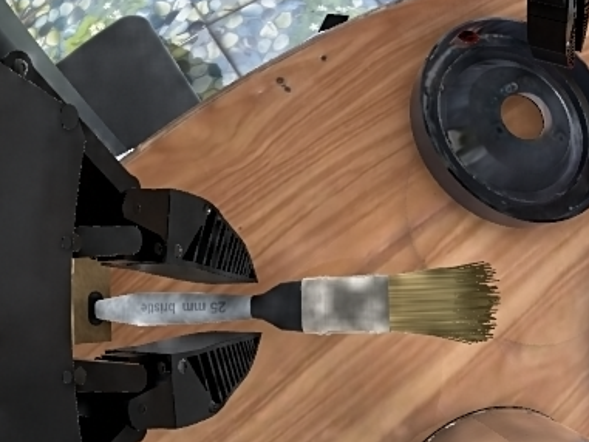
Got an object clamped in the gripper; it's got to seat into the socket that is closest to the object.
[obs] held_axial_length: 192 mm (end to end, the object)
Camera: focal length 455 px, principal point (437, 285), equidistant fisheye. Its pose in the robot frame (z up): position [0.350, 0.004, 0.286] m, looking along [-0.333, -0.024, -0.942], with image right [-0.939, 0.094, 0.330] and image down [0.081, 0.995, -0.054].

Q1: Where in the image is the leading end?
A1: (99, 309)

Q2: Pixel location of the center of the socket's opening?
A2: (95, 308)

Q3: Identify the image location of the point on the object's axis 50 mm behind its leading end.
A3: (171, 308)

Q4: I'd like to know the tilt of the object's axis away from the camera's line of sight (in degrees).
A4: 42°

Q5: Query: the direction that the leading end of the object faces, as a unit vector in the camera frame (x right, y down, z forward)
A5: [-1.00, 0.03, 0.09]

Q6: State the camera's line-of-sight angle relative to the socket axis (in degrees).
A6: 35°

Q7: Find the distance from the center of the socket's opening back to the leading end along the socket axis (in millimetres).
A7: 3 mm

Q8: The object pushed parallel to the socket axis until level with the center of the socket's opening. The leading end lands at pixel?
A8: (96, 309)

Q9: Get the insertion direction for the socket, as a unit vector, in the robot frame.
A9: [0.86, -0.05, -0.52]

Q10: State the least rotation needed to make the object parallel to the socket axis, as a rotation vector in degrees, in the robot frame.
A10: [1, 6, 0]

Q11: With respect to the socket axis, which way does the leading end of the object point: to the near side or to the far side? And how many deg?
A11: near side, 6°

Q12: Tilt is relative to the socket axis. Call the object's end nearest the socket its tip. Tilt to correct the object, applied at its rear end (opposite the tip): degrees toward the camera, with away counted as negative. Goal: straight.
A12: 6°

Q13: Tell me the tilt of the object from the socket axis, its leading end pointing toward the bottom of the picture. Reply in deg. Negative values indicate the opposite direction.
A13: -1
